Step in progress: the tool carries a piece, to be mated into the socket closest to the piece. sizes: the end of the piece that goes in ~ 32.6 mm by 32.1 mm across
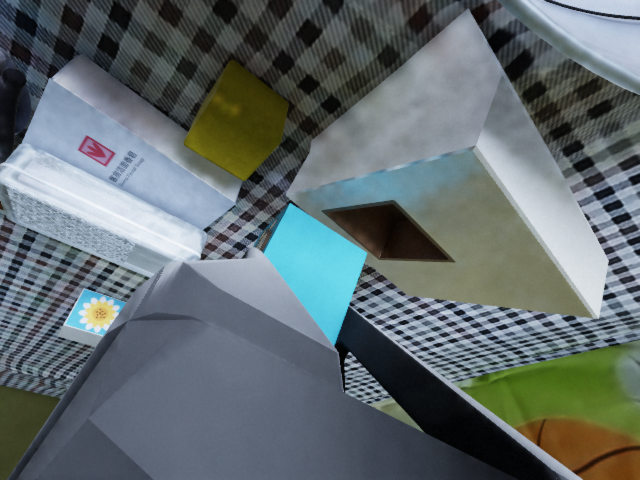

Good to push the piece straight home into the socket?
Not yet. Swing the piece's rear end 2° to the left and 9° away from the viewer, pivoting on its leading end. Turn it 17° clockwise, as seen from its rear end. Move the piece 24.5 mm to the right and 2.6 mm away from the viewer. Then slide it straight in.

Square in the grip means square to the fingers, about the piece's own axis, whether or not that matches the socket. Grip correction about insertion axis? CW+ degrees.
+6°

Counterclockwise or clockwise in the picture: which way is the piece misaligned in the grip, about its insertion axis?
counterclockwise

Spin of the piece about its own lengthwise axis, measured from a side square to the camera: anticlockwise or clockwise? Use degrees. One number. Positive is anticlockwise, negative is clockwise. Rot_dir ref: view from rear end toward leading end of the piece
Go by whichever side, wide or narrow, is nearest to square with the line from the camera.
-14
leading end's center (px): [310, 242]
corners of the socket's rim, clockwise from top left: [326, 212], [392, 202], [449, 259], [380, 258]
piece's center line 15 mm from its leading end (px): [293, 276]
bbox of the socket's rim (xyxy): [326, 202, 449, 259]
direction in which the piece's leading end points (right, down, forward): [0.37, -0.80, 0.48]
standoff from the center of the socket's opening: 16.7 mm
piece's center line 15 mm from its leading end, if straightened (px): [292, 277]
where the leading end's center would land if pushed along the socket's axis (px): [328, 205]
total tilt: 9°
